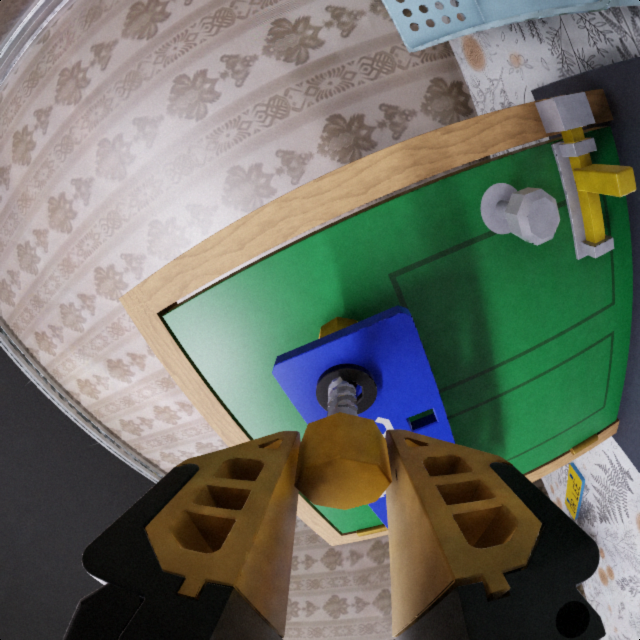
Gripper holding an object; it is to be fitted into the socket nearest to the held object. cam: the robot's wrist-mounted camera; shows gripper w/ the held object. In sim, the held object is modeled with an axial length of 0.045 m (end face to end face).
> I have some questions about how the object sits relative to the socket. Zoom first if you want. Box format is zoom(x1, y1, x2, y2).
zoom(280, 320, 440, 480)
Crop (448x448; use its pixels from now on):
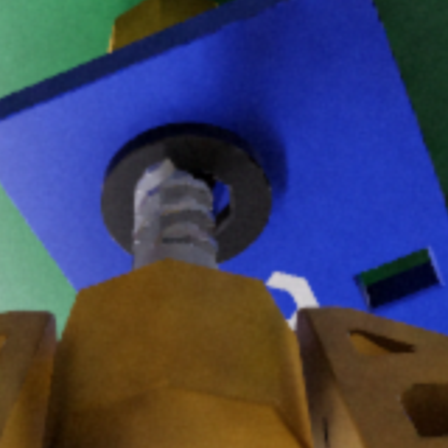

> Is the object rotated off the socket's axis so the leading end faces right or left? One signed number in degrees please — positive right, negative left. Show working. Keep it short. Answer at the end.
Leading end at (173, 186)
30 mm back along its center line: (175, 354)
If it were straight, that would be at (178, 353)
The difference has a component of 2.9 px left
At about 9.49 px/mm, that's 2.9 / 9.49 = 0.3 mm
Its back end leans asin(0.3 / 30) = 1° that way, so its leading end points right
Answer: +1

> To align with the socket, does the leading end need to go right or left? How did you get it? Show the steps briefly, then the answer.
Leading end at (173, 186), socket at (186, 207)
Gap along the axis ≈ 2.6 mm
Pushed straight in, it lands at (173, 174)
Its miss has a component of 11.7 px left
Scale that way ≈ 7.3 px/mm
Offset = 11.7 / 7.3 = 1.6 mm
Answer: right

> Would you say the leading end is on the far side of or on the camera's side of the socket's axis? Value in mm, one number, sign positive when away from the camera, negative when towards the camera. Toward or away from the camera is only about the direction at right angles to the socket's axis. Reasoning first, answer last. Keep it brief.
Leading end at (173, 186), socket at (186, 207)
Gap along the axis ≈ 2.6 mm
Pushed straight in, it lands at (173, 174)
Its miss has a component of 33.8 px towards the camera
Scale that way ≈ 5.76 px/mm
Offset = 33.8 / 5.76 = 5.9 mm
Answer: -5.9
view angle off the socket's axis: 38°
